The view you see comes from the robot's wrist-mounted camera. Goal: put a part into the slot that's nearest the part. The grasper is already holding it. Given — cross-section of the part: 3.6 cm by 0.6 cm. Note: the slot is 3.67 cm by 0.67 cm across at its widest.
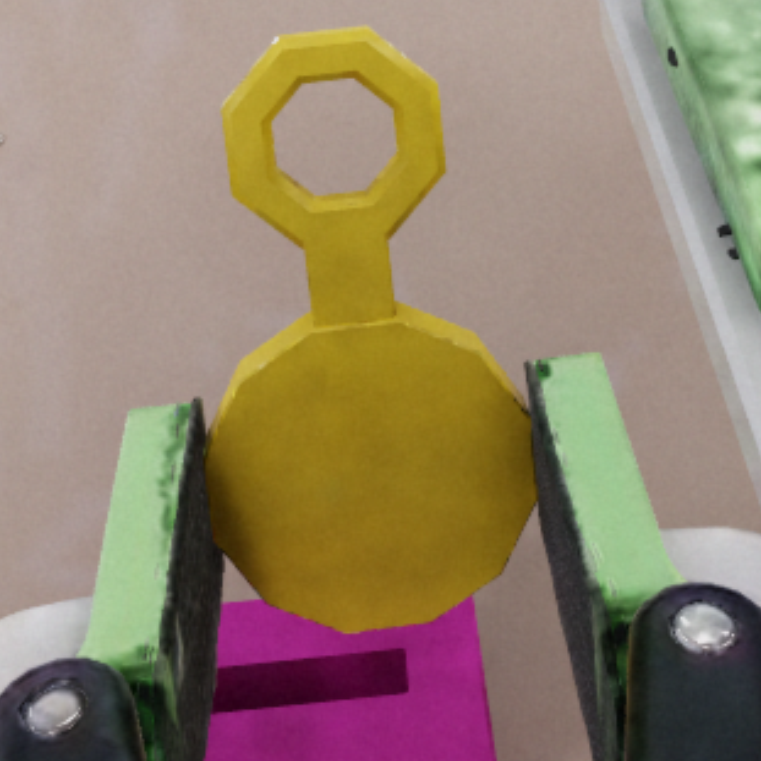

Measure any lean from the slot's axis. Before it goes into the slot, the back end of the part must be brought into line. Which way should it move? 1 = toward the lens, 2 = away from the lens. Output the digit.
1
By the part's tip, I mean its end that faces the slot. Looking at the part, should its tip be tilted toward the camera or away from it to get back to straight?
away
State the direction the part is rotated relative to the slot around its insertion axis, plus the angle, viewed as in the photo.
counterclockwise, 2°
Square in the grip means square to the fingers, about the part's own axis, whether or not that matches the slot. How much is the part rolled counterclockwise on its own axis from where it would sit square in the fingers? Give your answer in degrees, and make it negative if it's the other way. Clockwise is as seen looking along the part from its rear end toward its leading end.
+1
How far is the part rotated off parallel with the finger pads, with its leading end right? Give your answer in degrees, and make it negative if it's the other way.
0
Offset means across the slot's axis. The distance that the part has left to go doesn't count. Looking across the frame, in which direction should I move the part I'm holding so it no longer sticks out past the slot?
To the left.
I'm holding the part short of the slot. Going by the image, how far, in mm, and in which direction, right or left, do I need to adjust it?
16.7 mm, left
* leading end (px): (387, 614)
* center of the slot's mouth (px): (248, 686)
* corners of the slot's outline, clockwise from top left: (93, 680), (405, 647), (408, 693), (84, 727)
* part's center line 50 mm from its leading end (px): (340, 191)
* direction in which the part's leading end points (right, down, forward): [0.10, 0.98, 0.17]
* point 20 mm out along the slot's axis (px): (226, 546)
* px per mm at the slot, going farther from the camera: 6.7
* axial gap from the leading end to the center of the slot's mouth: 7.9 mm
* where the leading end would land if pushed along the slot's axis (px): (393, 668)
